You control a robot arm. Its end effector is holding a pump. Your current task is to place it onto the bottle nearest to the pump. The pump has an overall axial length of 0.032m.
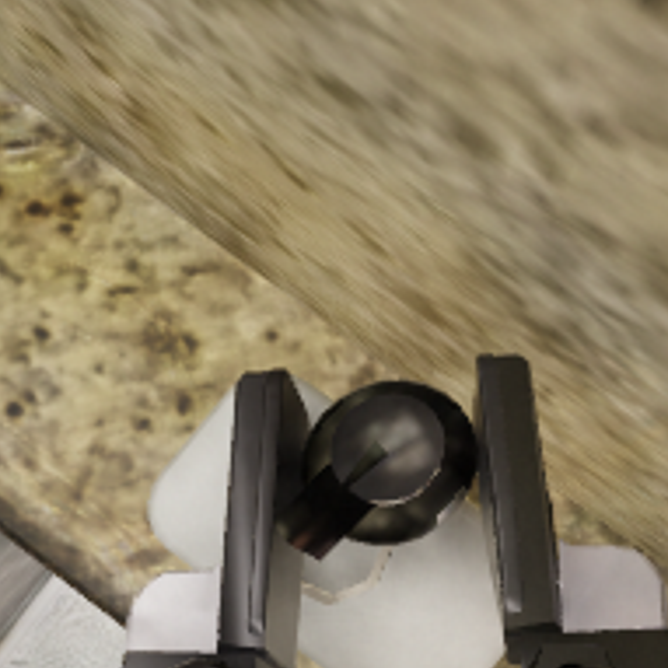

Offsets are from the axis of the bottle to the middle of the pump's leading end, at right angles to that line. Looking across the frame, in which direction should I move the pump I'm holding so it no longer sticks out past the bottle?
To the left.

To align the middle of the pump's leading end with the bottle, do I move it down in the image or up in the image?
Down

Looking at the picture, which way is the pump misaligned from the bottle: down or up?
Up

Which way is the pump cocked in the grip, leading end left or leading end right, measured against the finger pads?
Left

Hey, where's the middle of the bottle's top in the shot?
(329, 541)

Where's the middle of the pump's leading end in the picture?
(391, 469)

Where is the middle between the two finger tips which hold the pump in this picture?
(387, 399)

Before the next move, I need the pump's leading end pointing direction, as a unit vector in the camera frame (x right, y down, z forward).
[0.02, 0.09, 1.00]

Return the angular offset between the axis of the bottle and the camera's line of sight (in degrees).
5 degrees

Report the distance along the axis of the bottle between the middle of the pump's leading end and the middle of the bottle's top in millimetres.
Can't tell exactly from nearly end-on: roughly 0 to 7 mm. A side view would settle it.

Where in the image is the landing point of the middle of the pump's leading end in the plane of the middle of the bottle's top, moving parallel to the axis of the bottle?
(391, 471)

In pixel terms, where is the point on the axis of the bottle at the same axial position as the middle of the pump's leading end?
(328, 540)

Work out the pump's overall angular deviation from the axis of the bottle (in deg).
1 degree
